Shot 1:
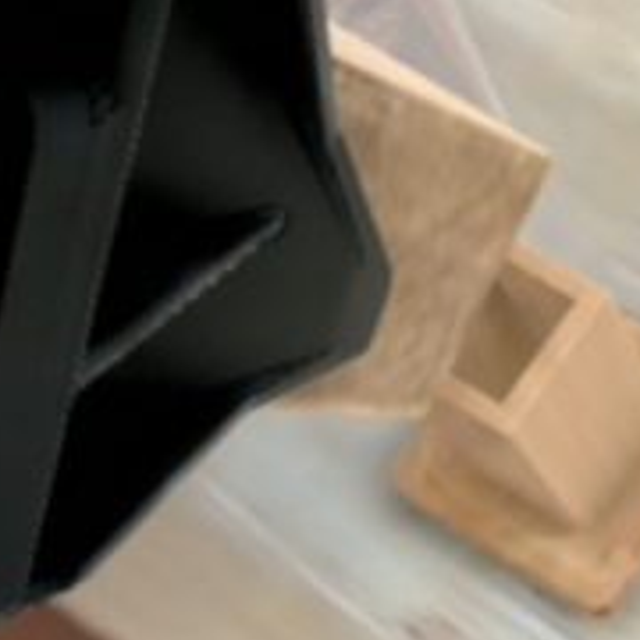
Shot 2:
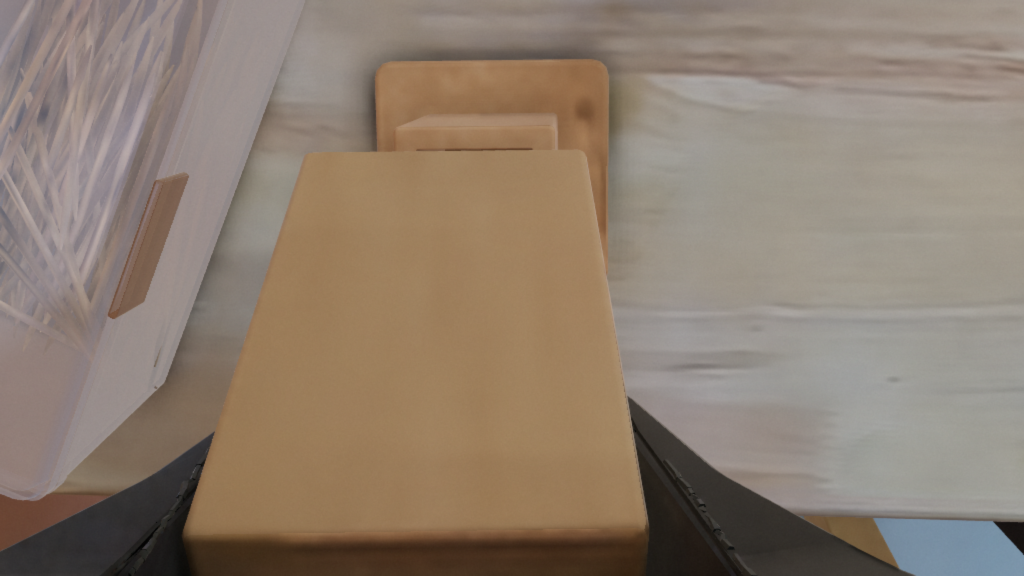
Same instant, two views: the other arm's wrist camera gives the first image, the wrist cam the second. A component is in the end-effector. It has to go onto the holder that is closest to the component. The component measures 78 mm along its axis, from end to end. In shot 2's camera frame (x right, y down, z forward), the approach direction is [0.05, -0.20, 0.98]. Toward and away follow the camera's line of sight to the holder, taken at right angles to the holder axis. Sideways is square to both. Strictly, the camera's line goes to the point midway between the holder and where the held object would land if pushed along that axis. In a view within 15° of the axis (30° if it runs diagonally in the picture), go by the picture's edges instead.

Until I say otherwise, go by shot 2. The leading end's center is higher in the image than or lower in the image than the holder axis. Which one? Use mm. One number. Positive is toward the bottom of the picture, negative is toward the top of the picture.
+5.0
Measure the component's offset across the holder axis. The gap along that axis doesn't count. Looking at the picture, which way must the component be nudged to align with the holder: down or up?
Up
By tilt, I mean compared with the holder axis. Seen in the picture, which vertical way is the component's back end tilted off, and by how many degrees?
Down, 21°
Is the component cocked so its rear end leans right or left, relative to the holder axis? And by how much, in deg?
Right, 4°
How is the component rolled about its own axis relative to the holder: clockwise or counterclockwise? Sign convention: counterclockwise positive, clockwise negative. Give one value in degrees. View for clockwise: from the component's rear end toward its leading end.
0
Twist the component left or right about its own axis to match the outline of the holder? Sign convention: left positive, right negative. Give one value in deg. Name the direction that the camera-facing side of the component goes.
0
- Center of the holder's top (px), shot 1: (485, 321)
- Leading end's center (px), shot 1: (374, 220)
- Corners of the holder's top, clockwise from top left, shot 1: (466, 206), (612, 291), (505, 440), (360, 349)
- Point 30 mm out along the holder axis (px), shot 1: (424, 234)
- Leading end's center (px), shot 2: (450, 270)
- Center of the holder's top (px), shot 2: (475, 205)
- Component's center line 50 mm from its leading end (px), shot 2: (439, 489)
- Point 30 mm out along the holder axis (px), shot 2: (460, 229)
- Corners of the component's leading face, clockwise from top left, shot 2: (302, 151), (587, 146), (579, 374), (330, 379)
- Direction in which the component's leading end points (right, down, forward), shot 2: [-0.02, -0.54, 0.84]
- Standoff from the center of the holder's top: 41.2 mm
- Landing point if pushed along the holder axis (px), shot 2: (471, 231)
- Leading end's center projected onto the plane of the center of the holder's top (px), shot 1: (465, 342)
